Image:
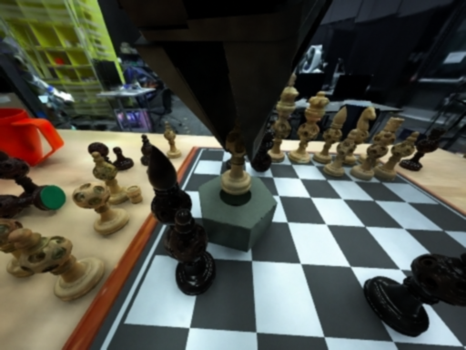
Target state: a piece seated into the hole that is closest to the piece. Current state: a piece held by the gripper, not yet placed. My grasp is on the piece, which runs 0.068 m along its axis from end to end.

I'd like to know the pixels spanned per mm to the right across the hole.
1.1

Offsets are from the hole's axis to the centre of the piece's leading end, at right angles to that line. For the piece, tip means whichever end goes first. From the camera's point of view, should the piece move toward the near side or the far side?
Toward the near side.

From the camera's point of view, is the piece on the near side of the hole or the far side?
The far side.

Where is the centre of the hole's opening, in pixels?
[235, 194]

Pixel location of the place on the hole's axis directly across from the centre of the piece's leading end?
[235, 190]

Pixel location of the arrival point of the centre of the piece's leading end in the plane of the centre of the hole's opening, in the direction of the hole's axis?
[235, 189]

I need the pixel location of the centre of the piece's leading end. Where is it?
[236, 185]

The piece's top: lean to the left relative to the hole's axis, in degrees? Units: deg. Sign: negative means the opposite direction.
-1

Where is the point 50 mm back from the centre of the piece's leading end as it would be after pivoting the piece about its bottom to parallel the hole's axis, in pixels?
[238, 133]

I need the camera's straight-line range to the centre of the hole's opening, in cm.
13.3 cm

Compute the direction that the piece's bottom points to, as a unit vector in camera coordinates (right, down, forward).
[-0.04, 0.81, 0.58]

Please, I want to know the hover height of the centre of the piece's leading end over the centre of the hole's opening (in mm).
4.7 mm

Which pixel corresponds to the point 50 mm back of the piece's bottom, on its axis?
[239, 133]

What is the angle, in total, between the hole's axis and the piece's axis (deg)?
1 degree
